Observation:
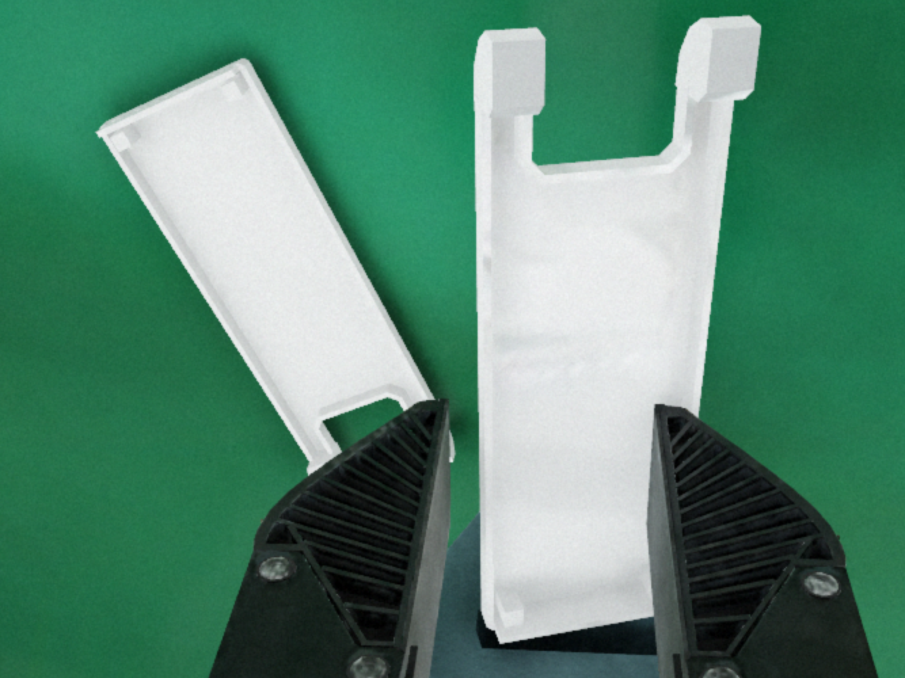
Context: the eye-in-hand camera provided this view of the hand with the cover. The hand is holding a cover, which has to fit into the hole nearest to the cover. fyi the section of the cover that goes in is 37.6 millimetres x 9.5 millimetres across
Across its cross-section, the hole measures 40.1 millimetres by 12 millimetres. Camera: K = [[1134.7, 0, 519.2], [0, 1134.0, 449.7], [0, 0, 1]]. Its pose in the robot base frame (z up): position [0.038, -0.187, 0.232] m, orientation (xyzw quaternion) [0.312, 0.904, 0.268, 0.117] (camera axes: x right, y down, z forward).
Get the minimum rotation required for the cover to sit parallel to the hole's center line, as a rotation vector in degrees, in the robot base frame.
[0, 0, 0]
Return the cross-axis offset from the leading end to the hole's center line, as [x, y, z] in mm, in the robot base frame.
[0.0, 0.0, 1.7]
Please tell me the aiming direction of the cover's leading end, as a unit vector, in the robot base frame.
[0.63, 0.77, 0.00]
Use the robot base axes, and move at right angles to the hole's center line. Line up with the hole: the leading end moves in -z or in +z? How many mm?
1.7 mm +z
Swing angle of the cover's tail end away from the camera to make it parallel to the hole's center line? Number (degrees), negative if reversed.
0
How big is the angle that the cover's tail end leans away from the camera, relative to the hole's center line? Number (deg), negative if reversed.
0
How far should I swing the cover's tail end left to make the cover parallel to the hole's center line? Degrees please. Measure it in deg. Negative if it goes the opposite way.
0
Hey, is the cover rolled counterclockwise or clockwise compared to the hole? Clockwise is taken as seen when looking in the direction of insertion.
Counterclockwise
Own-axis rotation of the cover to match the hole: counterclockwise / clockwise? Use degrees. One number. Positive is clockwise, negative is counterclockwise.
+18
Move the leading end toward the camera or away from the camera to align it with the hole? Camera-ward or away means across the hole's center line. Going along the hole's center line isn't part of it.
Toward
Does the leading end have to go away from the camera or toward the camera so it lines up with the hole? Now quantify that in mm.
1.7 mm toward
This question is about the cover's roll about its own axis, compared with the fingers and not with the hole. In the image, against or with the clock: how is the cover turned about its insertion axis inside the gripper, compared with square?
against the clock
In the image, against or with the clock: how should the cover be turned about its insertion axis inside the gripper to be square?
with the clock
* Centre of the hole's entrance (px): [582, 630]
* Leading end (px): [582, 611]
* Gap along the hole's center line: 3.3 mm
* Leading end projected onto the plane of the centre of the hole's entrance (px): [582, 624]
